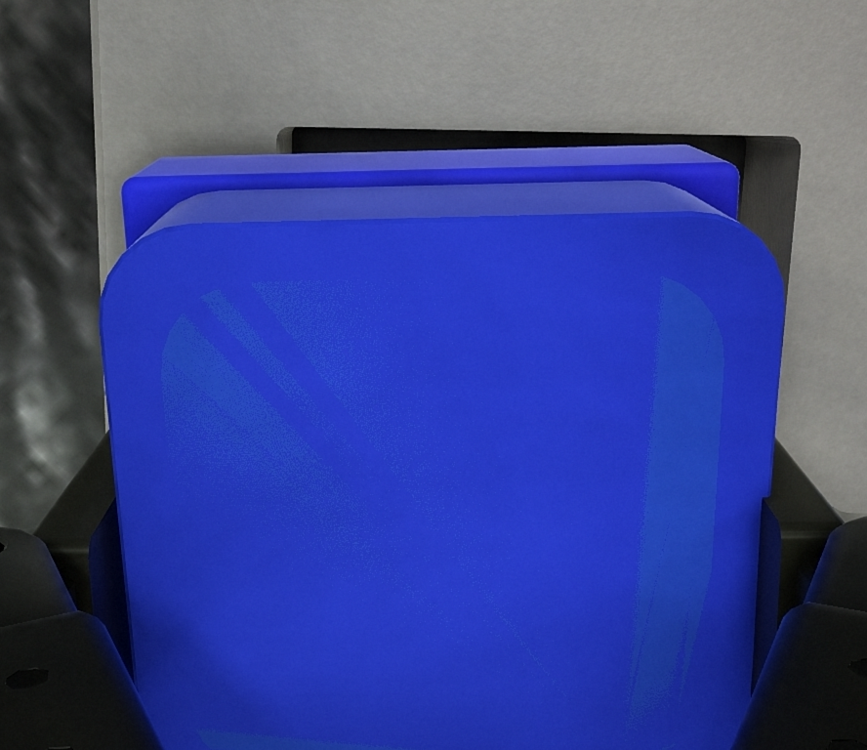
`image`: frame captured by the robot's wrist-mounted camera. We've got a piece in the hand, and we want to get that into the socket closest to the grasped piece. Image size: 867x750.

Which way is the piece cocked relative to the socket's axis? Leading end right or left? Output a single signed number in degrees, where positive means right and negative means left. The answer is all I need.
-1

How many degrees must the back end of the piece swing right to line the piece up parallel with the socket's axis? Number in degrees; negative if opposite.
-1

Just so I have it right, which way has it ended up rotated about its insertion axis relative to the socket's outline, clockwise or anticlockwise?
Anticlockwise

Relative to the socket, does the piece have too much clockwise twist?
No.

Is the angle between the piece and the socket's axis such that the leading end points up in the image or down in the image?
up

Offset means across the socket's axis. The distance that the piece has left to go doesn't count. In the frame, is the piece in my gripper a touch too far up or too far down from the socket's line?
down

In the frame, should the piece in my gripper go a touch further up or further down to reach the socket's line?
up

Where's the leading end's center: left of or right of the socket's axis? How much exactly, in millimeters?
13 mm left

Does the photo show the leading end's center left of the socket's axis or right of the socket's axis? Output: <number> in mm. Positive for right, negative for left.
-13
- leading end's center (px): (428, 409)
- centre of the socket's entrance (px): (528, 387)
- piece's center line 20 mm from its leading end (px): (435, 468)
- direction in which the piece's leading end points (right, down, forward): [-0.01, -0.29, 0.96]
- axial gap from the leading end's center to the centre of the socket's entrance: 7 mm
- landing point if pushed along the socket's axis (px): (426, 395)
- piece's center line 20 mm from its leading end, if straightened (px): (434, 455)
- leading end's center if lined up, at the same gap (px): (534, 401)
